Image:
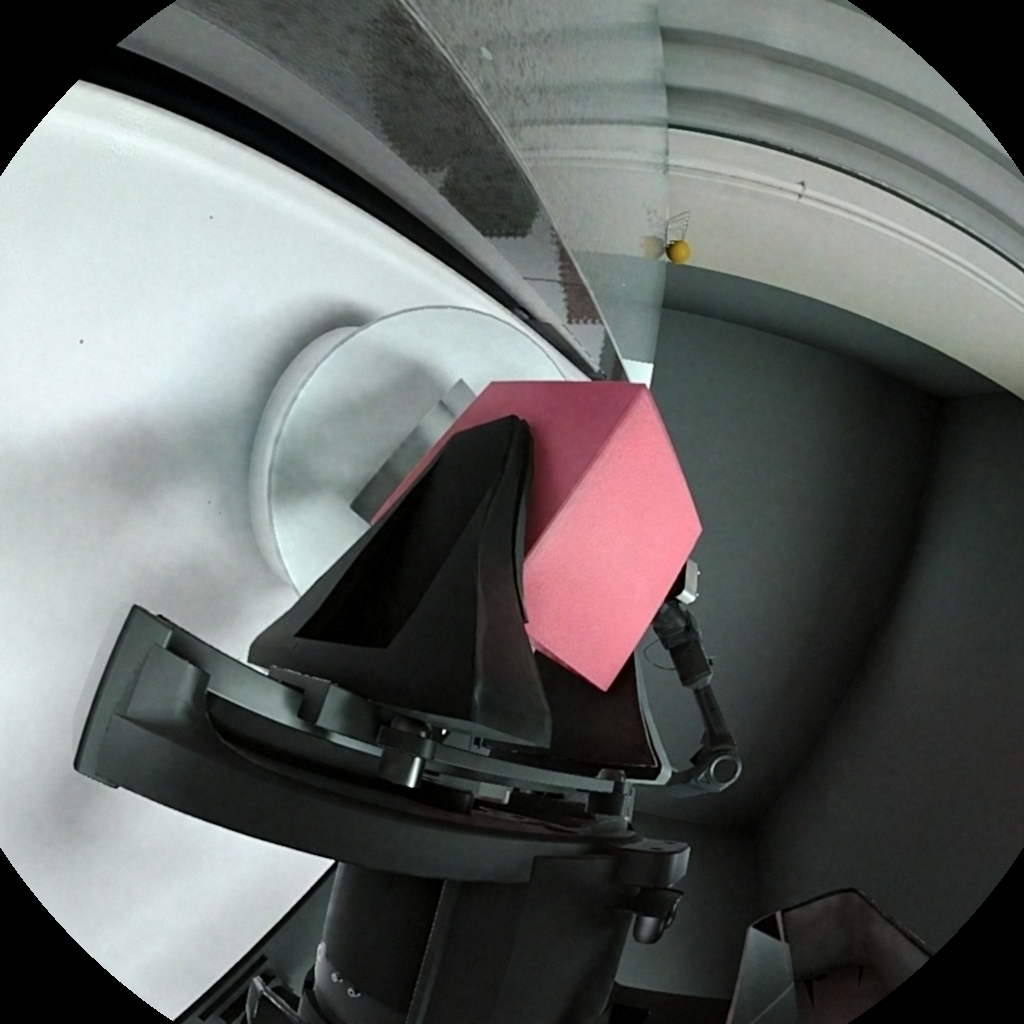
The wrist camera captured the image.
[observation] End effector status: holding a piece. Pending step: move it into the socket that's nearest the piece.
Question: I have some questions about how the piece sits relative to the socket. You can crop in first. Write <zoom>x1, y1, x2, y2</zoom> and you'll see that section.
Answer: <zoom>250, 210, 720, 680</zoom>
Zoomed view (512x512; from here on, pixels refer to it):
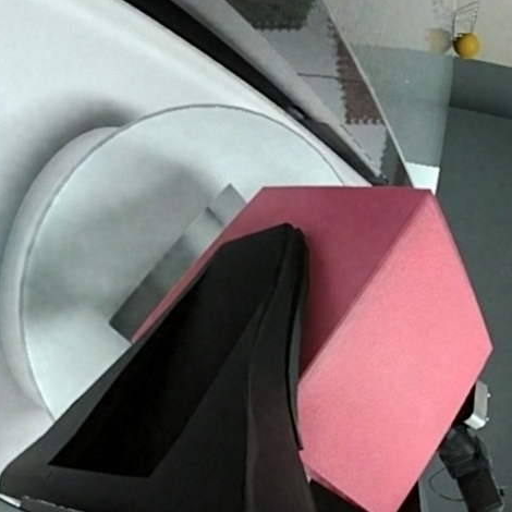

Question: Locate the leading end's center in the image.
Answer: [257, 320]

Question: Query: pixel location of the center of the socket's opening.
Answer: [229, 308]

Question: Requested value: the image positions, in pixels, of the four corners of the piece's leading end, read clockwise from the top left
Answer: [262, 184], [349, 306], [253, 439], [130, 339]

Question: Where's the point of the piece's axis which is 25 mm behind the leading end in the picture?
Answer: [310, 339]

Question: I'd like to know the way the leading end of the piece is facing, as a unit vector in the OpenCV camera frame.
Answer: [-0.63, -0.22, 0.75]

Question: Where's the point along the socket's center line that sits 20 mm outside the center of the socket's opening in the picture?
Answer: [260, 317]

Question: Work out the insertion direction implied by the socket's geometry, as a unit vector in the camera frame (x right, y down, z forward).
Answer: [-0.59, -0.18, 0.79]

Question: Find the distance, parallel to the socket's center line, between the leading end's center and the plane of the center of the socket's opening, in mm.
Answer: 18.8 mm

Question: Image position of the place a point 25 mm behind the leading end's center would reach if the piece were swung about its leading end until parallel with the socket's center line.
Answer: [307, 335]

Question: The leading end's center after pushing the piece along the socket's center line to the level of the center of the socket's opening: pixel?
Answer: [228, 311]

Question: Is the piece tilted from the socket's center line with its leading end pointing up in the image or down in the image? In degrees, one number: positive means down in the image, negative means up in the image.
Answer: -1

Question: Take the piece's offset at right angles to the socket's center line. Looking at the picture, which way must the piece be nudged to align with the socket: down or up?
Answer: Up

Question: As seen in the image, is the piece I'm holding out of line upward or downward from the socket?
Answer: downward

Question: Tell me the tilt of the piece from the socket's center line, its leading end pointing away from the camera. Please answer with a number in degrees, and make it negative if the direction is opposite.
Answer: -4

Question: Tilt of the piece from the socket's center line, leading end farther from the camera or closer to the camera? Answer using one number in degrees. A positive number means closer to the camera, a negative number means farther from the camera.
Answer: 4
